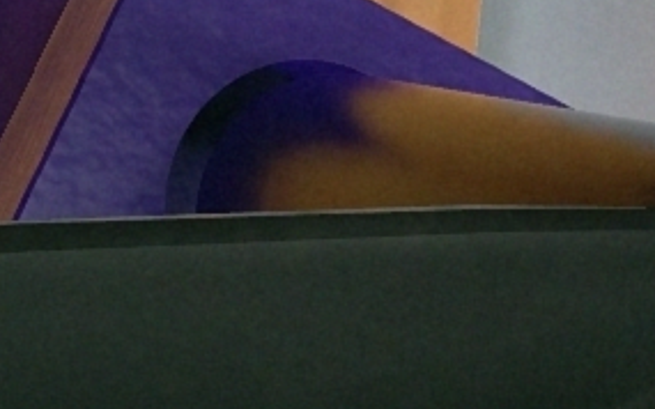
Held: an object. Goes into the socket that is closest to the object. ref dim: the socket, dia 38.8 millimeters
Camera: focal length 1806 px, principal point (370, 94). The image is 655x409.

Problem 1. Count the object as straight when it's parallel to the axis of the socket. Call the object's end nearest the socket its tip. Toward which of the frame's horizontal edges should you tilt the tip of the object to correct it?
Toward the bottom edge
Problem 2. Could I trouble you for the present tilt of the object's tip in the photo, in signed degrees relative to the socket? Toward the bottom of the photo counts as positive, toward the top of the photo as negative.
-4°
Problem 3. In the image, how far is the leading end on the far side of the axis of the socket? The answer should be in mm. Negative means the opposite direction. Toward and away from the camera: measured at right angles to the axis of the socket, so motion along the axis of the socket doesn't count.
-2.7
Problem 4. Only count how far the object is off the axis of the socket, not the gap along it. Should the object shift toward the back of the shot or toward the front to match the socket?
Toward the back
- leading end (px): (331, 213)
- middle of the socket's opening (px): (306, 204)
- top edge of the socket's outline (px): (332, 62)
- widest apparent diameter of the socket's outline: 291 px
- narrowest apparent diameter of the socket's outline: 273 px
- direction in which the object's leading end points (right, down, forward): [-0.33, -0.06, 0.94]
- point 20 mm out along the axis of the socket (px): (358, 213)
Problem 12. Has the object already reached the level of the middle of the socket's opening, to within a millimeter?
no
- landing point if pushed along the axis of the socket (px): (286, 205)
